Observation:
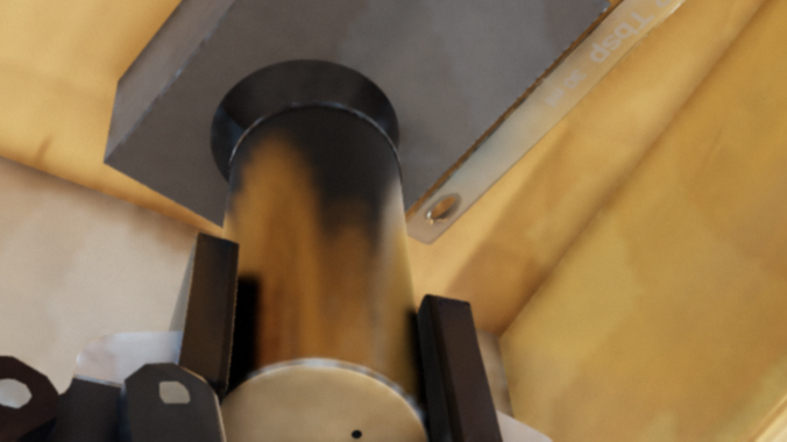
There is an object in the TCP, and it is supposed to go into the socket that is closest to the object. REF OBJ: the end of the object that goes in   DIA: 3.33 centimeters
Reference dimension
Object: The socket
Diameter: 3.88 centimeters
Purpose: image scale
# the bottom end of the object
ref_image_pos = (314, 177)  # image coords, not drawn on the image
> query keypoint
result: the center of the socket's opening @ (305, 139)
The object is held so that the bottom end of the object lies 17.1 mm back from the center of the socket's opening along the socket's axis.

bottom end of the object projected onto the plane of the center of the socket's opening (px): (312, 127)
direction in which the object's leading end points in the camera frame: [-0.02, -0.43, 0.90]
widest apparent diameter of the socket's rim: 189 px
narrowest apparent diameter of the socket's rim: 153 px
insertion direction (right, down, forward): [-0.04, -0.56, 0.83]
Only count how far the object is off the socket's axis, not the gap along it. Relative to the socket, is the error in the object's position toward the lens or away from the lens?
Toward the lens
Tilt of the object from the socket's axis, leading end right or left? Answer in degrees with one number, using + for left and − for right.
-1.0
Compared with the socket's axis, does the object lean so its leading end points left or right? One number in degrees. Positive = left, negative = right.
-1.0
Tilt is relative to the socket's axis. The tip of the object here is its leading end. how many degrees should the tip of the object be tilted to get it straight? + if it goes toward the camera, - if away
+8.0°
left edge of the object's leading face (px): (228, 180)
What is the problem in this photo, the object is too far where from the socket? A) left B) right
B
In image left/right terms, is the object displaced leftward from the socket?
No
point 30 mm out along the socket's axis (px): (308, 232)
